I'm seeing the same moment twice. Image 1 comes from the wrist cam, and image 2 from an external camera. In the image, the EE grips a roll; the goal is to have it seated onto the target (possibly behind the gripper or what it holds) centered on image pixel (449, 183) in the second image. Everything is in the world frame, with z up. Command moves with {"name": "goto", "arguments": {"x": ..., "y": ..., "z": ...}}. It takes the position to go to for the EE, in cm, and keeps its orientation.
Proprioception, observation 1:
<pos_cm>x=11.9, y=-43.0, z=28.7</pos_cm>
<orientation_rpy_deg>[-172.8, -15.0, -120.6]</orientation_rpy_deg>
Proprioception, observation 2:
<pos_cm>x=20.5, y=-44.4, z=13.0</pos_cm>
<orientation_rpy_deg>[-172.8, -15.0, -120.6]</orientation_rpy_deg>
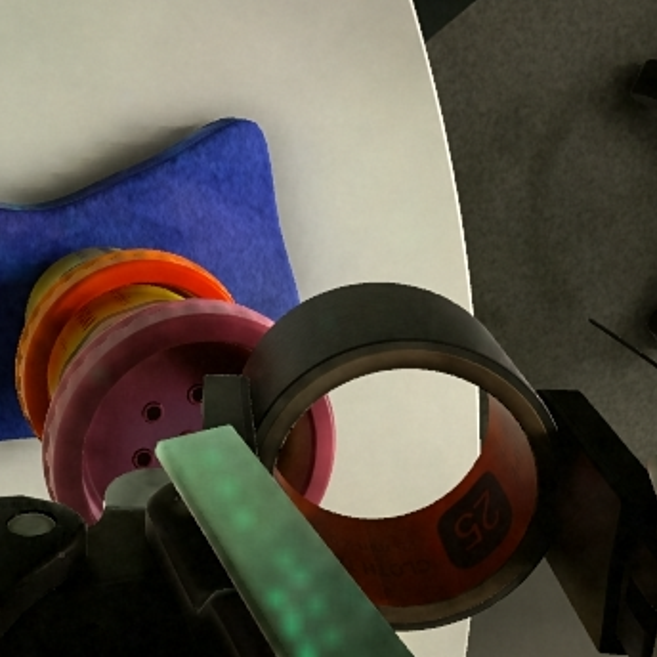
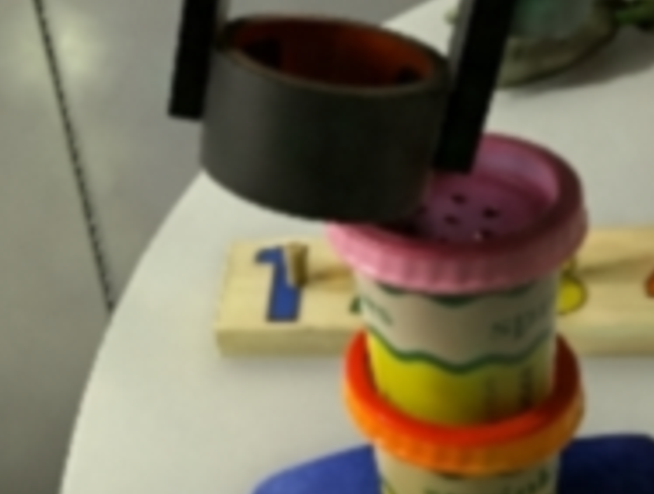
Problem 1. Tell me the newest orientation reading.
[-172.8, -15.0, -120.6]
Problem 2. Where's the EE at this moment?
x=20.5, y=-44.4, z=13.0
